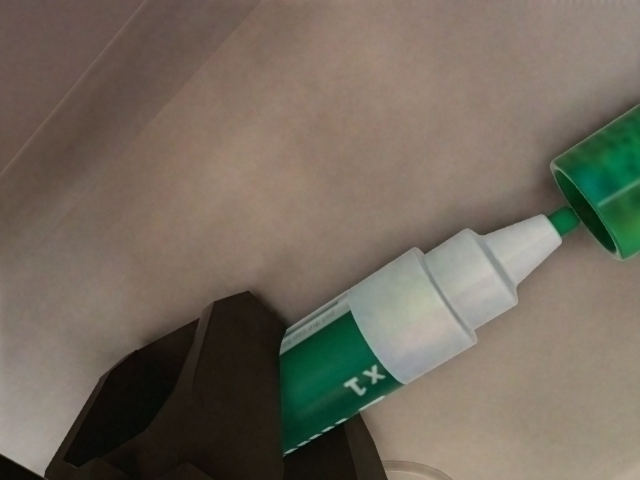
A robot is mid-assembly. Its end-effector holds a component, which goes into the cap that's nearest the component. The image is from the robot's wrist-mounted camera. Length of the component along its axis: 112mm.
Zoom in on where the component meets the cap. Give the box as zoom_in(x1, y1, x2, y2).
zoom_in(320, 50, 640, 370)
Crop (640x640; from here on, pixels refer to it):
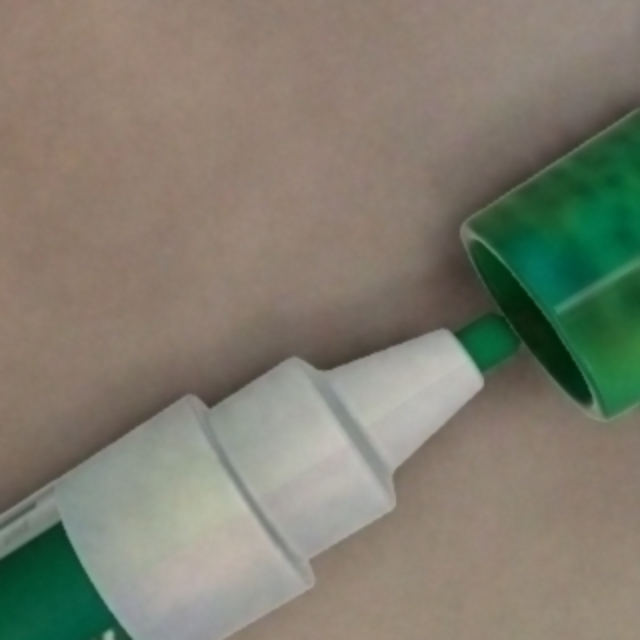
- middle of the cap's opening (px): (528, 322)
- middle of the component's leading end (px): (509, 328)
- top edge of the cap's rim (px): (469, 241)
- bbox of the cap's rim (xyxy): [469, 241, 590, 406]
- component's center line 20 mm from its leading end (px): (273, 473)
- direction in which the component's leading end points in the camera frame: [0.80, -0.55, -0.23]
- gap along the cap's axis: 1 mm
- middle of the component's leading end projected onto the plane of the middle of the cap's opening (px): (521, 321)
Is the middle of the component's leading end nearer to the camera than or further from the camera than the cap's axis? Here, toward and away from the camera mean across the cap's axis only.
further
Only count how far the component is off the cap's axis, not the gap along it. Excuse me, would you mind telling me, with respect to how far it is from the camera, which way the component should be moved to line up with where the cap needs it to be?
Nearer the camera
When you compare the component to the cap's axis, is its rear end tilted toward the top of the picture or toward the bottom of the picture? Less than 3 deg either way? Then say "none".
none
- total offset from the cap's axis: 2 mm
